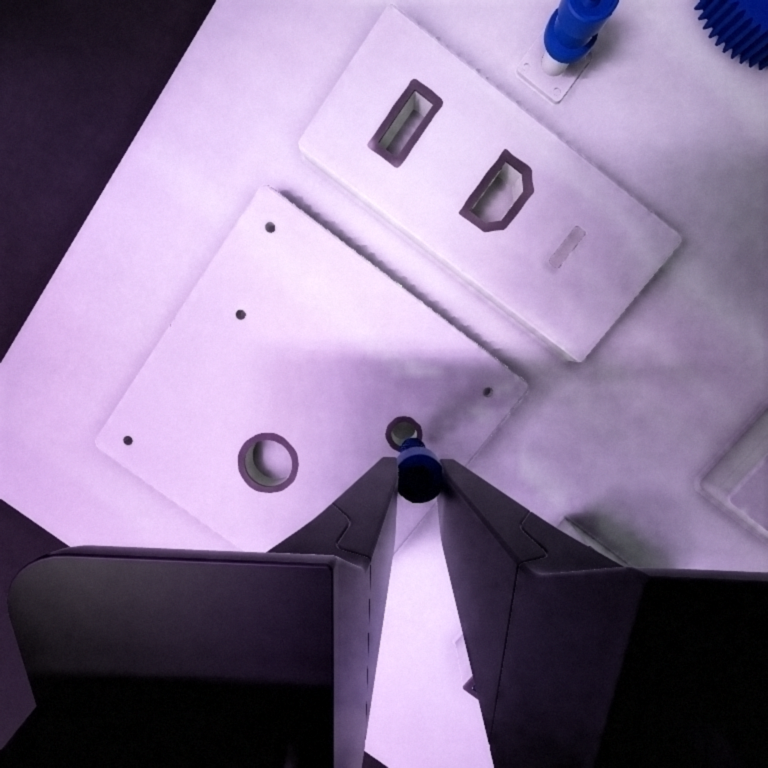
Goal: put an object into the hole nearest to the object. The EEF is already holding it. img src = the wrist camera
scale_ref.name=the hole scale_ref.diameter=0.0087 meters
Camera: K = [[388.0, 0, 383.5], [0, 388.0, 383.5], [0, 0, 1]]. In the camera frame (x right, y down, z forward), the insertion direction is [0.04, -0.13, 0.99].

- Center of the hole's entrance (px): (404, 434)
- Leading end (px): (412, 449)
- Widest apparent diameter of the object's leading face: 26 px
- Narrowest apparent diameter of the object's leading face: 25 px
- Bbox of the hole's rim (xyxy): [391, 422, 416, 447]
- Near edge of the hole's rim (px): (403, 422)
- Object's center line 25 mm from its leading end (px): (418, 475)
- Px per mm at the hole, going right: 2.9
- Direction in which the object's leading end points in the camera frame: [0.01, -0.10, 1.00]
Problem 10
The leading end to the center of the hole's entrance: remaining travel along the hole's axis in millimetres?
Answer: Can't tell exactly from nearly end-on: probably 4 to 19 mm. A look from the side would settle it.
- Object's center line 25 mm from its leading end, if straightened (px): (415, 477)
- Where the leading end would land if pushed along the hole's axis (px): (411, 443)
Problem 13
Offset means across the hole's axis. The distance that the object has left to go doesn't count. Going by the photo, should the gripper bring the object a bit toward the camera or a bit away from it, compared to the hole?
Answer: A bit toward the camera, 3.2 mm.
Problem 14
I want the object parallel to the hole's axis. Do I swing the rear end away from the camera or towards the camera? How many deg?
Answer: Away, 2°
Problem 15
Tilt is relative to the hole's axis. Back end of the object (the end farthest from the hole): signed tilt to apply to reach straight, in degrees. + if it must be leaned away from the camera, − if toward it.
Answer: 2°
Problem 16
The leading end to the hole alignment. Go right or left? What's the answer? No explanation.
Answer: Left
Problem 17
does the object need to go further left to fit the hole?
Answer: yes
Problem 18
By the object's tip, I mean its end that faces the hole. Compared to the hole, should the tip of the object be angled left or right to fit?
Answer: Right.
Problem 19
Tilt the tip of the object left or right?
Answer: Right
